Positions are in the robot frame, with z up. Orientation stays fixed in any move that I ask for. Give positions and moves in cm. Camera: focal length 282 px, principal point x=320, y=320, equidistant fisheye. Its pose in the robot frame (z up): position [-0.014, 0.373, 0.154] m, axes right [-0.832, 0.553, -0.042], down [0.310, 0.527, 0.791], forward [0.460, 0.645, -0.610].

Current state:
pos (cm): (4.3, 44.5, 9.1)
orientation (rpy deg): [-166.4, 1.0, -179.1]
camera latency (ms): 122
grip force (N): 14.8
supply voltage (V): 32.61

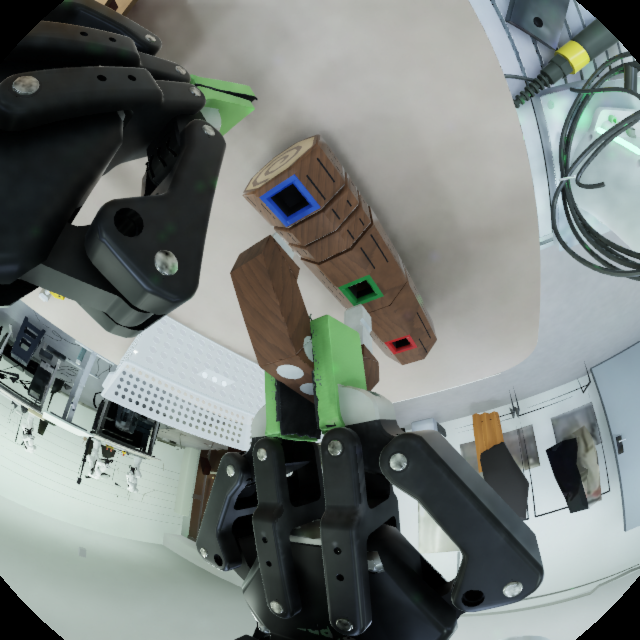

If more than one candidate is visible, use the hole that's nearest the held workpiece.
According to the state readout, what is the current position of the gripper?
(4.3, 44.5, 9.1)
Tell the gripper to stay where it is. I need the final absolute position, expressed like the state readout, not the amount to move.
(4.3, 44.5, 9.1)
